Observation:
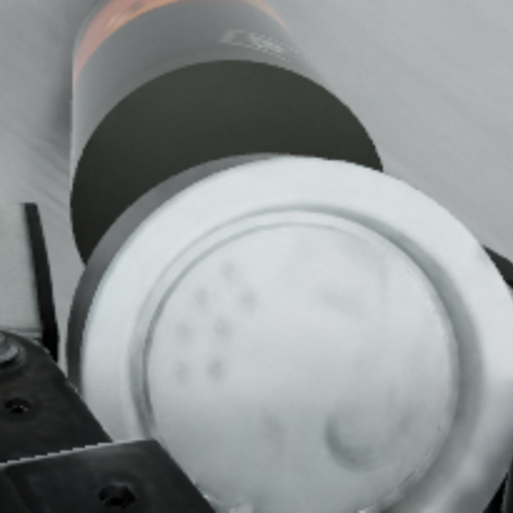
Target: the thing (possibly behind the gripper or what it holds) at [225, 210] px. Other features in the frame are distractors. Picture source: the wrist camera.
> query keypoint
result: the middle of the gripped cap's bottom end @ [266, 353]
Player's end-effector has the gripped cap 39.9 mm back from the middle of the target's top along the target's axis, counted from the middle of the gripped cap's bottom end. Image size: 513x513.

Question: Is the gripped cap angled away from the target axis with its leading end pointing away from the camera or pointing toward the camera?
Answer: away
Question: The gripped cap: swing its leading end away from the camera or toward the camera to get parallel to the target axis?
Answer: toward
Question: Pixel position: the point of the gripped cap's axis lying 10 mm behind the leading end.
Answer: [294, 374]
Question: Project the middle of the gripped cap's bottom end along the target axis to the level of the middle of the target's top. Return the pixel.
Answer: [224, 213]
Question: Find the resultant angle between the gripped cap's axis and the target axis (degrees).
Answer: 17
